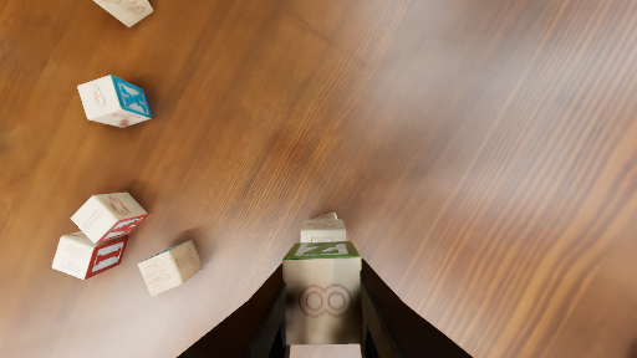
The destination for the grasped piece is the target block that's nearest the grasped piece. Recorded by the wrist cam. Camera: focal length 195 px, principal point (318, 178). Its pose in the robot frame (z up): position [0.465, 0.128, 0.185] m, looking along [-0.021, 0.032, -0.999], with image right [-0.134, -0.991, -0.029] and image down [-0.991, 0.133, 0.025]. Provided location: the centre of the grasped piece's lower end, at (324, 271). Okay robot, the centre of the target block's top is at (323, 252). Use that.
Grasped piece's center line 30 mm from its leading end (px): (323, 299)
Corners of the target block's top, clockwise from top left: (299, 229), (347, 229), (347, 274), (300, 274)
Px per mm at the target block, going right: 1.5
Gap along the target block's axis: 2.56 cm
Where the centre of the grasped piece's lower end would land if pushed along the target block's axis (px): (324, 251)

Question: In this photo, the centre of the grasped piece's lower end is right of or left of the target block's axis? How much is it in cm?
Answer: Right, 0.04 cm

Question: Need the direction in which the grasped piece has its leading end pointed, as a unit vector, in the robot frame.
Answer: [-0.15, 0.00, -0.99]

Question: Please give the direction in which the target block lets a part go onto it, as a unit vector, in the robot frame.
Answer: [0.00, 0.00, -1.00]

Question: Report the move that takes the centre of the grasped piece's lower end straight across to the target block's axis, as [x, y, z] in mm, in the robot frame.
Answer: [-0.1, 0.4, 0.0]

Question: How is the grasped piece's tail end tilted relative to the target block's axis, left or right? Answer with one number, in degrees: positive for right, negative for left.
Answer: -1

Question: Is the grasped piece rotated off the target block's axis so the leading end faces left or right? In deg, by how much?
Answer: Right, 1°

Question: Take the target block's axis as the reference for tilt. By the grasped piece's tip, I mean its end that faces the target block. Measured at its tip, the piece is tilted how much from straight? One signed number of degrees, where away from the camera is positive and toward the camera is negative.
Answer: +8°

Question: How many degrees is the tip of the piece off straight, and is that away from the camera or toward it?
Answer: 8°, away from the camera

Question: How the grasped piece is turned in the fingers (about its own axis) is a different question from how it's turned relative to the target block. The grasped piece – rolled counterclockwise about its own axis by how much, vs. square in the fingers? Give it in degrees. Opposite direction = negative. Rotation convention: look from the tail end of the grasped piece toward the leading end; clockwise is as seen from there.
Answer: 2
